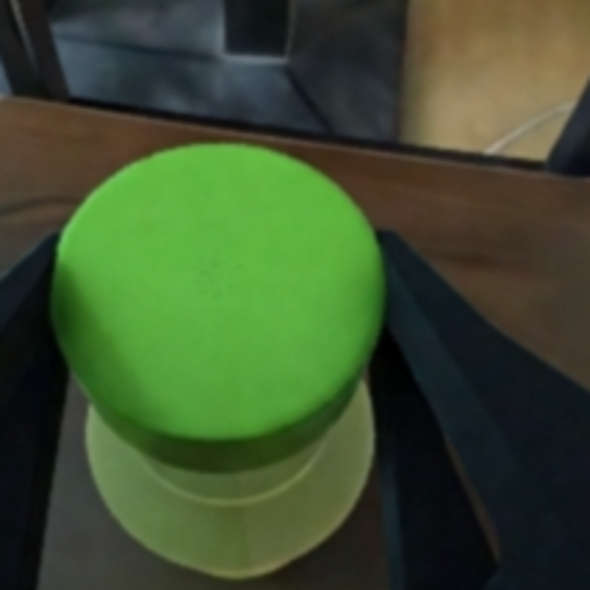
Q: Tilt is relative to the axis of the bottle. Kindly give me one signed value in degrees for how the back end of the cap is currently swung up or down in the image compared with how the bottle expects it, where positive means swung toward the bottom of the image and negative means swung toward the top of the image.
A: -4°
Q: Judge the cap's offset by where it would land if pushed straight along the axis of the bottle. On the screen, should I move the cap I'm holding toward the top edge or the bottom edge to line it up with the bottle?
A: bottom
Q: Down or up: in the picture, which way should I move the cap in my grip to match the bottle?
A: down
